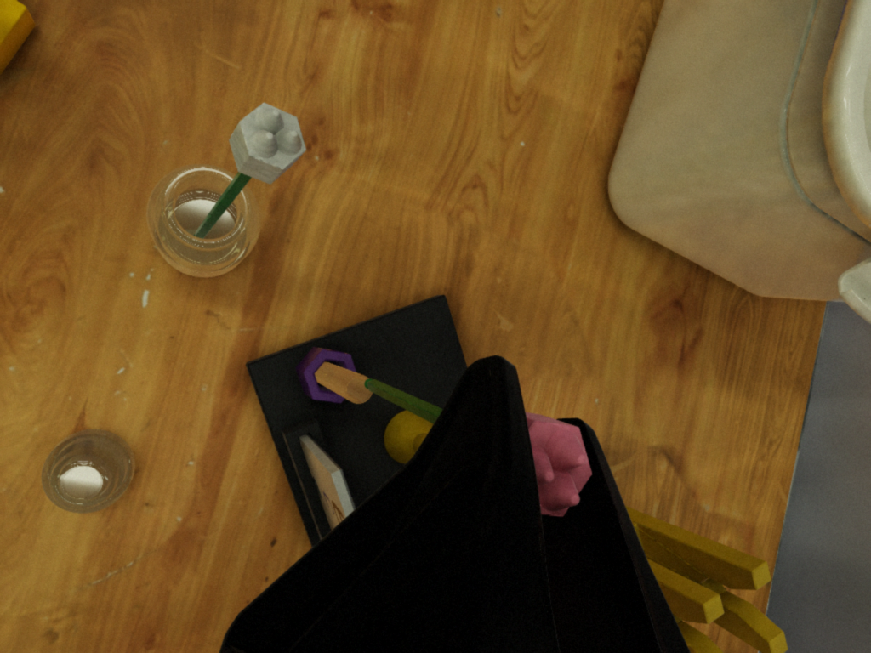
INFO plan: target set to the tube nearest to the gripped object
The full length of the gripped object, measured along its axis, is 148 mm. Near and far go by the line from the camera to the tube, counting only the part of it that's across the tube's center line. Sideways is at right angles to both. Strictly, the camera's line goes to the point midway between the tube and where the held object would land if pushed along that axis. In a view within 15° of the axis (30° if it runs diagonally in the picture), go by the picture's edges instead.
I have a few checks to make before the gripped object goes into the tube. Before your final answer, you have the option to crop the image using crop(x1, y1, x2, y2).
crop(310, 340, 410, 440)
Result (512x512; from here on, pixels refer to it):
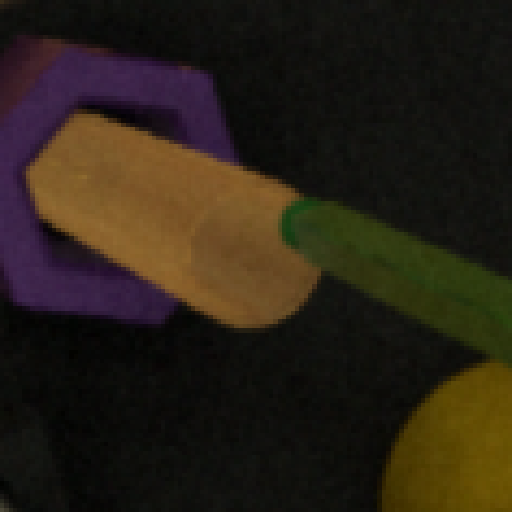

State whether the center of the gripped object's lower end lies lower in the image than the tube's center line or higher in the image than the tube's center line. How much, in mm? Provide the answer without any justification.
3.9 mm higher

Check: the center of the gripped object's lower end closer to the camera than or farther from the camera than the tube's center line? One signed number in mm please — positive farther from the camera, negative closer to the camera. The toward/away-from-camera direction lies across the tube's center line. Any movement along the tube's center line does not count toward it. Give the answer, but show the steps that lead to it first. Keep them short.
Leading end at (299, 221), tube at (252, 252)
Gap along the axis ≈ 3.6 mm
Pushed straight in, it lands at (287, 217)
Its miss has a component of 18.3 px farther from the camera
Scale that way ≈ 11.38 px/mm
Offset = 18.3 / 11.38 = 1.6 mm
Final answer: 1.6

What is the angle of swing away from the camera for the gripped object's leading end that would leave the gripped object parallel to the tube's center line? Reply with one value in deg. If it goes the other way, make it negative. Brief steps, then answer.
Leading end at (299, 221)
30 mm back along its center line: (406, 273)
If it were straight, that would be at (411, 267)
The difference has a component of 2.0 px closer to the camera
At about 12.7 px/mm, that's 2.0 / 12.7 = 0.2 mm
Its back end leans asin(0.2 / 30) = 0° that way
Final answer: 0
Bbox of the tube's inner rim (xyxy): [190, 189, 313, 315]
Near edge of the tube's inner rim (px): (196, 228)
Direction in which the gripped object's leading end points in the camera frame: [-0.37, -0.04, 0.93]
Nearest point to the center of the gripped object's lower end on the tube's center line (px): (263, 258)
